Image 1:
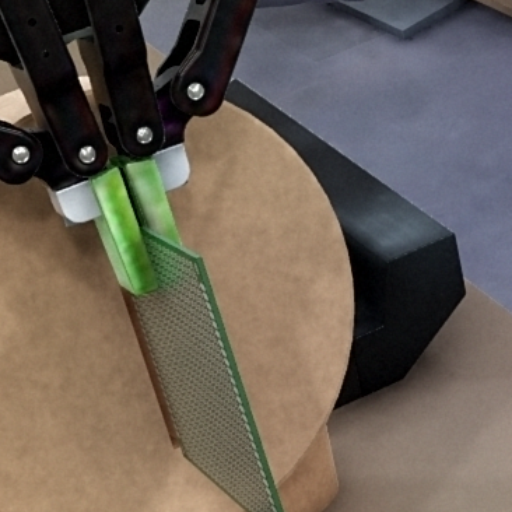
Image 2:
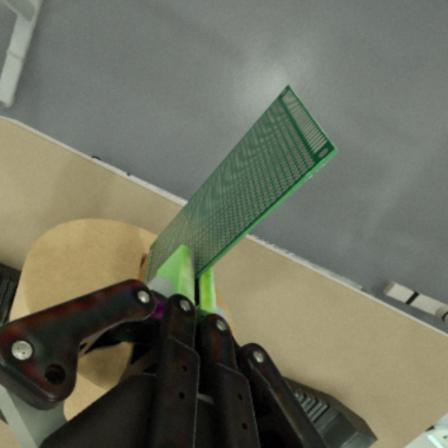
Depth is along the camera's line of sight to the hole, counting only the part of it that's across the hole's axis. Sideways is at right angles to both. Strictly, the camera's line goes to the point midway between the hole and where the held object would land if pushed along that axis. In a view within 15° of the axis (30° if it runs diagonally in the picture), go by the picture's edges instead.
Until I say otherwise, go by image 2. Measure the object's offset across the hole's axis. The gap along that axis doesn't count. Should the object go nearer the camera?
Yes
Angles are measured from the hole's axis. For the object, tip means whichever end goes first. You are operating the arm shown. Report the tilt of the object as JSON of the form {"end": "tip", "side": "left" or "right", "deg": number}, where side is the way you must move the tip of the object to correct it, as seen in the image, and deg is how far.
{"end": "tip", "side": "right", "deg": 8}
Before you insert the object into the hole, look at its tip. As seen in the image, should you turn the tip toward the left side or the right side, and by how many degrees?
The right side, 8 degrees
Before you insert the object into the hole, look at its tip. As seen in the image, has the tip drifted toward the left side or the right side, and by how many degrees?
The left side, 8 degrees
